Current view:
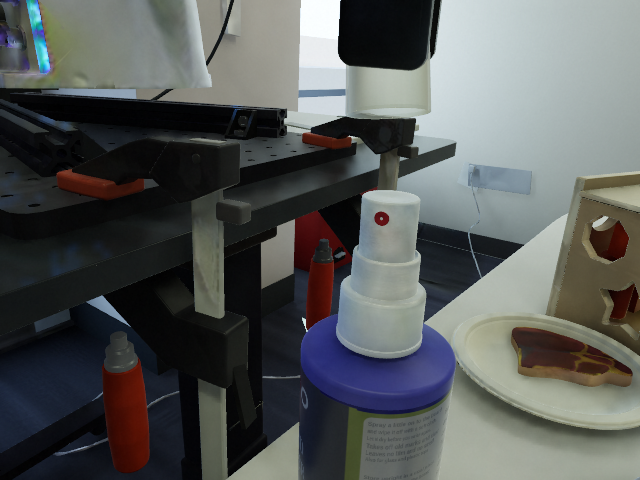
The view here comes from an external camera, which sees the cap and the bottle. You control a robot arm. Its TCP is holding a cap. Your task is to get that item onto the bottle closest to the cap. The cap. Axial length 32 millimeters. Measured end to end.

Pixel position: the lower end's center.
(387, 113)

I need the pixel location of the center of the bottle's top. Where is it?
(391, 196)

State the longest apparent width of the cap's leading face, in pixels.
86

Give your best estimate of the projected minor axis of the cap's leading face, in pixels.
11

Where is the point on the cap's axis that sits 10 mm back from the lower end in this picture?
(387, 76)

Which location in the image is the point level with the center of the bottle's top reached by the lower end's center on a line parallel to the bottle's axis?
(381, 192)

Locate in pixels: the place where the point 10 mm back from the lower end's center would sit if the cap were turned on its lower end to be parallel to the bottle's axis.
(390, 76)

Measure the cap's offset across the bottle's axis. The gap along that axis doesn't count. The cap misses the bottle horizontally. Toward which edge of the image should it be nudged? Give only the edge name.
right

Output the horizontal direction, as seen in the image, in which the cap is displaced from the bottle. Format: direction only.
left

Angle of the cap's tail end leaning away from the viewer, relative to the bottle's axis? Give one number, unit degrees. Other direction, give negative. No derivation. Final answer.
-3

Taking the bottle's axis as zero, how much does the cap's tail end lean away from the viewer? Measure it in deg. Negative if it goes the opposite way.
-3

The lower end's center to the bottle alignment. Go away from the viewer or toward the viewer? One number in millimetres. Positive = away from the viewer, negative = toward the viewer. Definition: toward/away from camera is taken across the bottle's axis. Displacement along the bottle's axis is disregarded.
-4.1

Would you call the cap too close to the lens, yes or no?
No
